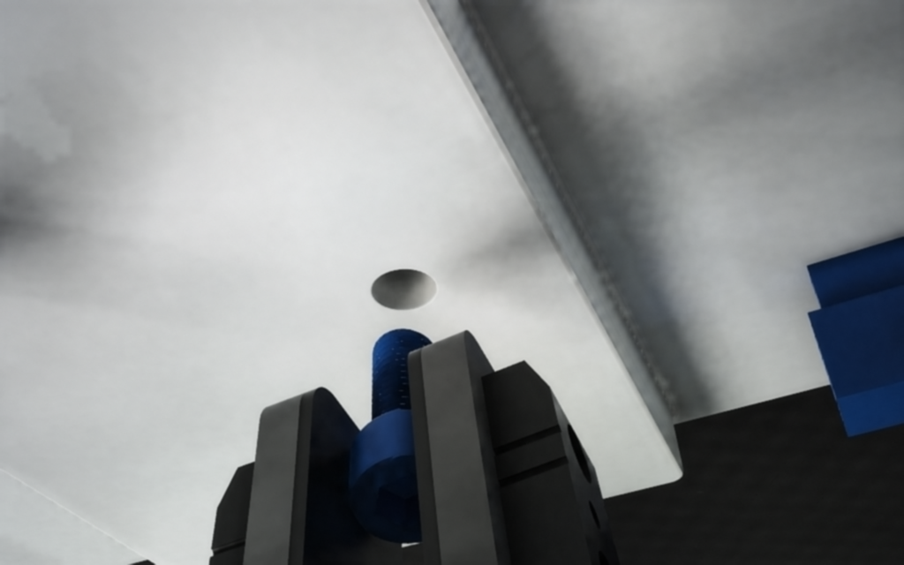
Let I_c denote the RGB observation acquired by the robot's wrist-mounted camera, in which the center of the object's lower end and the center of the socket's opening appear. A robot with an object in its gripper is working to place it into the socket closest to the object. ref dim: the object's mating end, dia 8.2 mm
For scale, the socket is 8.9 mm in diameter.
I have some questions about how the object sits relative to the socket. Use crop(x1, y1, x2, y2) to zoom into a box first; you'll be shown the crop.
crop(160, 140, 580, 560)
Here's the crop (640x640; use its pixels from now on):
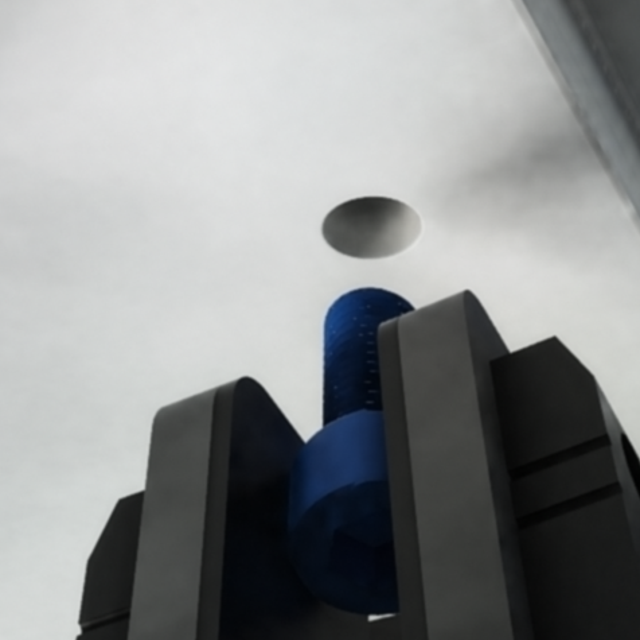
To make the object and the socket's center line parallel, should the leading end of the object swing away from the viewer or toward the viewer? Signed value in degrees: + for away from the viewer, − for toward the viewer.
-20
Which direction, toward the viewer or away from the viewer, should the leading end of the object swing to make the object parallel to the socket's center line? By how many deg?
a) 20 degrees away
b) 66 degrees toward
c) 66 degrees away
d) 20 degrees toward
d
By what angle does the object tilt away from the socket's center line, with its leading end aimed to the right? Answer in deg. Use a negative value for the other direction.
0
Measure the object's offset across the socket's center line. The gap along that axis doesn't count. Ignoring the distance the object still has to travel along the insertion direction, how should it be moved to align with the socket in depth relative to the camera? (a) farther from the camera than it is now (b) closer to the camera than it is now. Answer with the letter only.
a
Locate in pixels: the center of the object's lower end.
(371, 324)
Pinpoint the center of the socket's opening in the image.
(372, 229)
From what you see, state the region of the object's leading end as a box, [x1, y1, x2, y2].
[323, 283, 419, 363]
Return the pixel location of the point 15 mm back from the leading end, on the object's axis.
(375, 433)
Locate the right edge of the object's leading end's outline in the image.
(420, 322)
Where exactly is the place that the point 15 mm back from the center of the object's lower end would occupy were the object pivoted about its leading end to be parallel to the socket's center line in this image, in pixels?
(376, 478)
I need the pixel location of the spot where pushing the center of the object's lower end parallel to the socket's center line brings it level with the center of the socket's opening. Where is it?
(367, 208)
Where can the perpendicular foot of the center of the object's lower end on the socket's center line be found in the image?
(376, 344)
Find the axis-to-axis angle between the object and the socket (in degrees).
20
